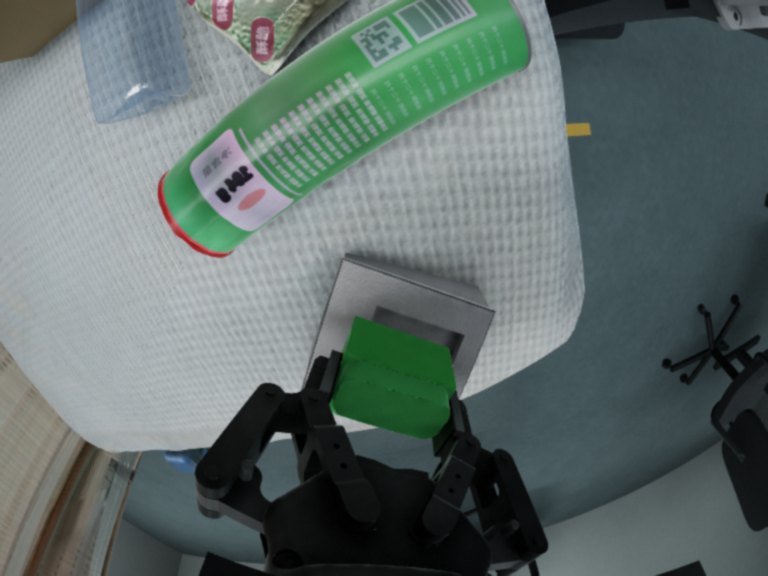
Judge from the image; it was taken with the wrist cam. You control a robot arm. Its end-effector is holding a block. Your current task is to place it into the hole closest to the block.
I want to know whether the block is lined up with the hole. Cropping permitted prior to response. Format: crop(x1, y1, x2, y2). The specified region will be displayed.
crop(260, 266, 570, 576)
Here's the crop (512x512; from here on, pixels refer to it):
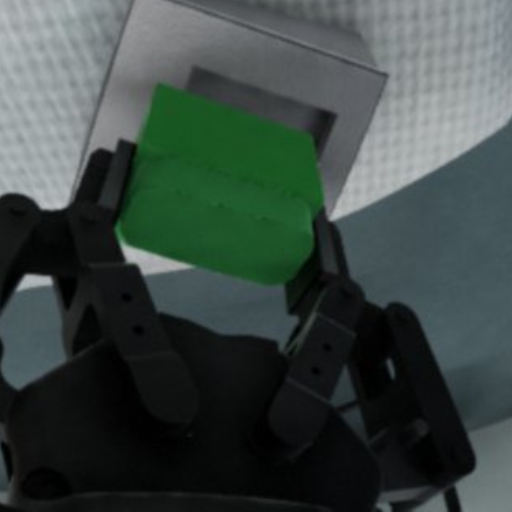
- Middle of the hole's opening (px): [241, 157]
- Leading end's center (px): [208, 169]
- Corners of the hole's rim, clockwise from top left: [192, 65], [338, 114], [285, 240], [146, 197]
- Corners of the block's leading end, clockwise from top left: [157, 81], [312, 135], [251, 241], [113, 197]
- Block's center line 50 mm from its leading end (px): [201, 262]
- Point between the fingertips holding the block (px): [213, 195]
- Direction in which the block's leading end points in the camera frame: [0.05, -0.40, 0.92]
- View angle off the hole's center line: 19°
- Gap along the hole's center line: 14 mm
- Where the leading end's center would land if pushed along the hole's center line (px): [209, 157]
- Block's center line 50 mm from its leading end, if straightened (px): [206, 226]

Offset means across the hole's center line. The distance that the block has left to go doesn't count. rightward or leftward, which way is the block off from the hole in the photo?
leftward

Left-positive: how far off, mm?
13 mm

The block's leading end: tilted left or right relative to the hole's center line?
Right

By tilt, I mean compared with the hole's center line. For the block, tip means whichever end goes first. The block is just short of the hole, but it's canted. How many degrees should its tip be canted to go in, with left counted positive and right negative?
+2°

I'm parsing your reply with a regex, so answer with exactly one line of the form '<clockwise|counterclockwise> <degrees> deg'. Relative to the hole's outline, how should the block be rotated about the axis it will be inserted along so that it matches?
counterclockwise 2 deg

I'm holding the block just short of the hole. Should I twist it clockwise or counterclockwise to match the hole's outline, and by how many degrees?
Counterclockwise, 2 degrees.

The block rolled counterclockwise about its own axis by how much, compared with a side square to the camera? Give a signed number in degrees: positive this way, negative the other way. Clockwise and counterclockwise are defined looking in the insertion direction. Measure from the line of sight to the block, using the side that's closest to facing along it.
-17

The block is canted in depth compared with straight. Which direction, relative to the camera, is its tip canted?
Toward the camera

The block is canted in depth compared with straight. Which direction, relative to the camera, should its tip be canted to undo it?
Away from the camera
